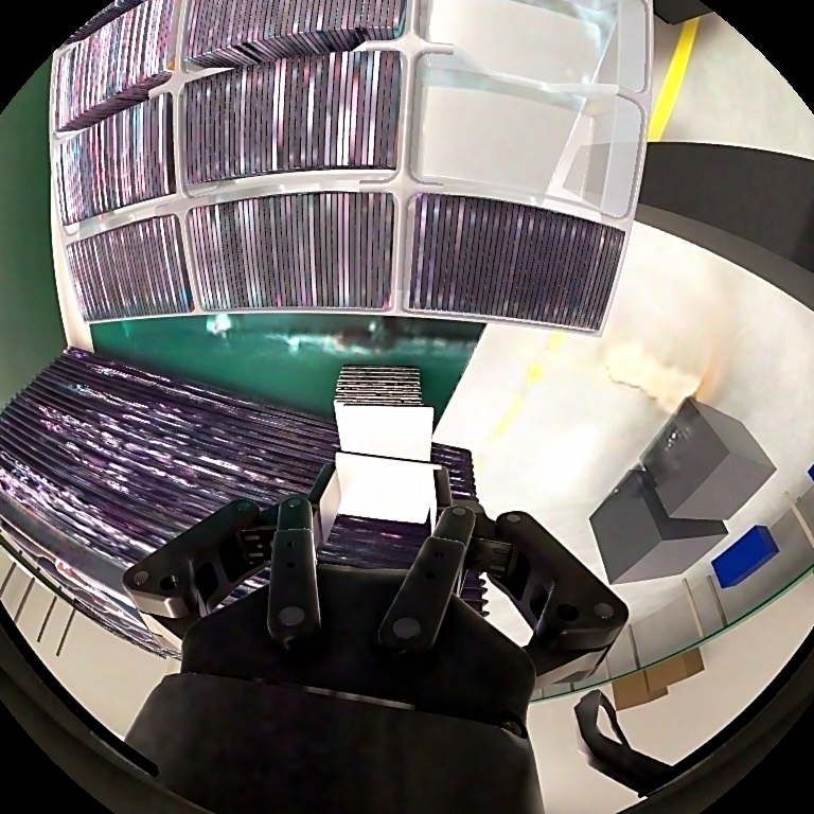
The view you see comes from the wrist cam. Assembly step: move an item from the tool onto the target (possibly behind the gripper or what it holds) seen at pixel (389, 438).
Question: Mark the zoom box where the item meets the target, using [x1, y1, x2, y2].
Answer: [310, 390, 480, 560]
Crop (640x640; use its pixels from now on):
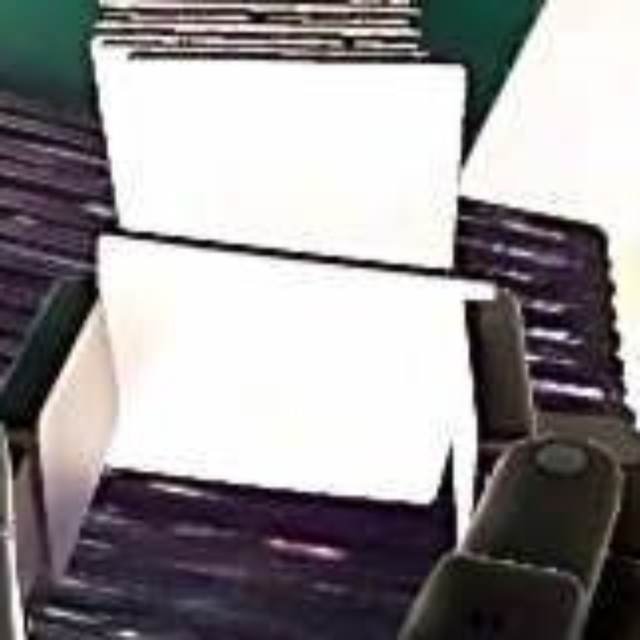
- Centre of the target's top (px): [298, 182]
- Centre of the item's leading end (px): [282, 372]
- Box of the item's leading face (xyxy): [101, 223, 498, 491]
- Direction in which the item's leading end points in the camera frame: [0.03, -0.58, 0.81]
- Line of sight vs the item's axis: 49°
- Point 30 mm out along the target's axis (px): [282, 337]
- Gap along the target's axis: 35 mm
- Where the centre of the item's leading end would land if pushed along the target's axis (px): [301, 187]
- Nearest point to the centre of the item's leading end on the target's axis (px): [279, 367]
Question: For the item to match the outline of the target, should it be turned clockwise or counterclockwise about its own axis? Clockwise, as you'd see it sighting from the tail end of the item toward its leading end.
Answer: Counterclockwise
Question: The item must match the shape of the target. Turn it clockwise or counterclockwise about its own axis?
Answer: Counterclockwise
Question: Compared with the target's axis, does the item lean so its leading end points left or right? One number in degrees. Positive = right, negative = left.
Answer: 0
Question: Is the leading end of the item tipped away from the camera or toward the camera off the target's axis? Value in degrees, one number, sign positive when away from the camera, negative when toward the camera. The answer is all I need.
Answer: 2
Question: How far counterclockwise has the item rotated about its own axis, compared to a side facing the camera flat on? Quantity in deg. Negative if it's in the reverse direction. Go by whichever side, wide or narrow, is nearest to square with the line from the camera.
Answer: -2
